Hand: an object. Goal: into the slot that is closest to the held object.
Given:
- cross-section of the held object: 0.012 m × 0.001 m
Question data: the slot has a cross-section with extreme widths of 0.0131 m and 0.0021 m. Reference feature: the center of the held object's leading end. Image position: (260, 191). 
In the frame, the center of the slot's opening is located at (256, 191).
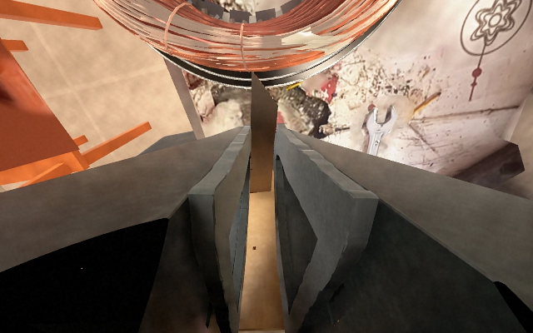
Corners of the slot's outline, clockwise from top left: (245, 190), (268, 188), (268, 191), (245, 193)
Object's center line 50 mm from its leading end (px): (261, 112)
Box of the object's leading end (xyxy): [248, 189, 271, 192]
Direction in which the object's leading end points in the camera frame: [-0.04, 0.66, 0.75]

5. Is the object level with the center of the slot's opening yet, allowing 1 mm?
No
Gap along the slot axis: 4.0 mm
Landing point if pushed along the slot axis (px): (261, 195)

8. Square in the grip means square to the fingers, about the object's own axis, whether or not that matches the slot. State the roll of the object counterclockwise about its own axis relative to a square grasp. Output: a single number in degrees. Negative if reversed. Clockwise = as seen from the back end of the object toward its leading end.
3

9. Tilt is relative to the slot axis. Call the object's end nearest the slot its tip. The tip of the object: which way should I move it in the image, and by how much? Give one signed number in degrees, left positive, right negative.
-10°

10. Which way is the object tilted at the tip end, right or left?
Left

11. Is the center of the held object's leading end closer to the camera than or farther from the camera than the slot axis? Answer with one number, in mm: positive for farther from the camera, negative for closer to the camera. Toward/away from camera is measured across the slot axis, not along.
-3.9

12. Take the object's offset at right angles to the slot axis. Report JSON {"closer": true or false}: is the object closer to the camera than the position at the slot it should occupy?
{"closer": true}

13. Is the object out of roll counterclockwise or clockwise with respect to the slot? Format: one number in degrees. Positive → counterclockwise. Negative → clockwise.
4

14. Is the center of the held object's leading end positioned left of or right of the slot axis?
Right

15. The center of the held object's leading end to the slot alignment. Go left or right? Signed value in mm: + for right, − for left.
-1.7

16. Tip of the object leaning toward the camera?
No
